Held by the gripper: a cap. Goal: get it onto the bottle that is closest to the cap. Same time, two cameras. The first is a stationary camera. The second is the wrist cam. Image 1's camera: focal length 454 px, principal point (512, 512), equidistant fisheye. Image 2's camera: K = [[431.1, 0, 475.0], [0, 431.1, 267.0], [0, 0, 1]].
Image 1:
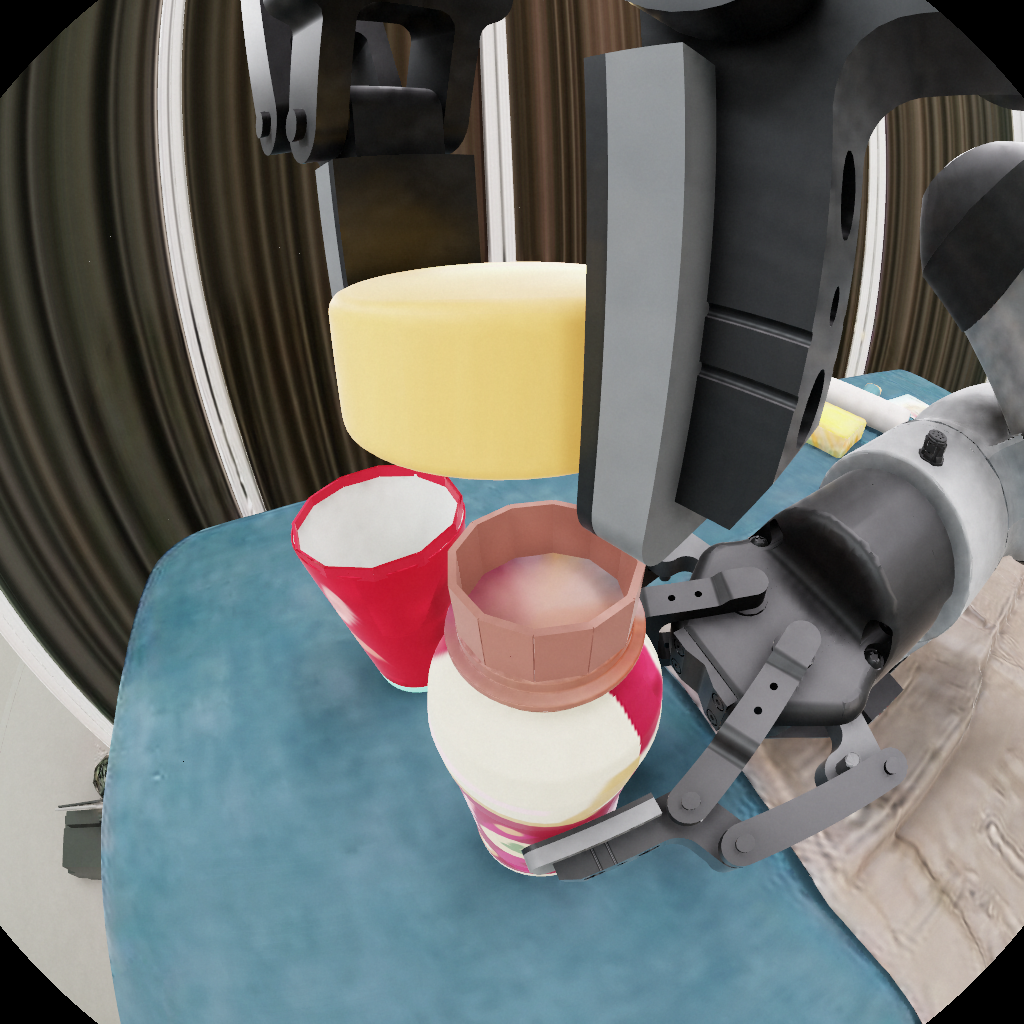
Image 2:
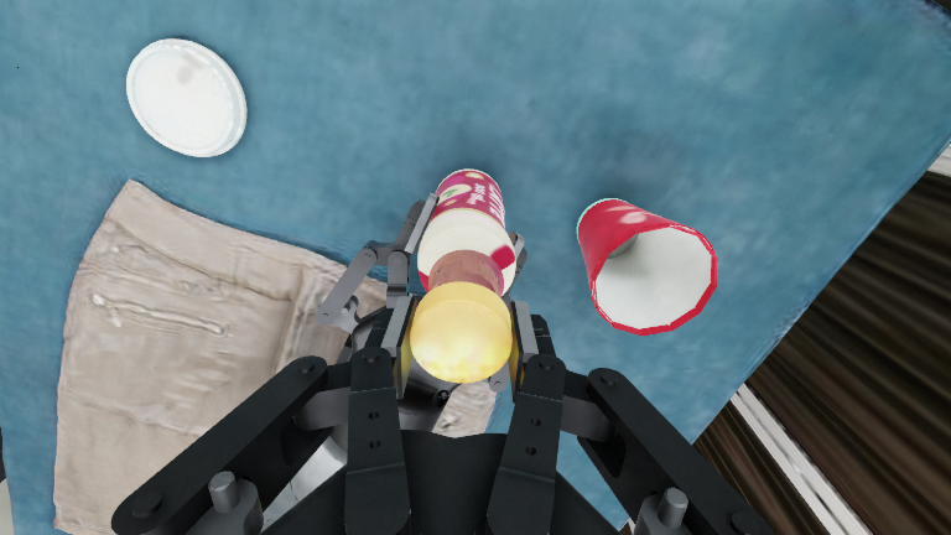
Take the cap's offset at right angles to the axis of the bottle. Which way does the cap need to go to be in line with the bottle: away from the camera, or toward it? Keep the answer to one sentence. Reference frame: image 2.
It needs to go away from the camera.
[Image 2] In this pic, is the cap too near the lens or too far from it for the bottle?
Too near
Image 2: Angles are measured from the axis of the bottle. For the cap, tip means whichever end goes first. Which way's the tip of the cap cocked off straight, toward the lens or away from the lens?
Toward
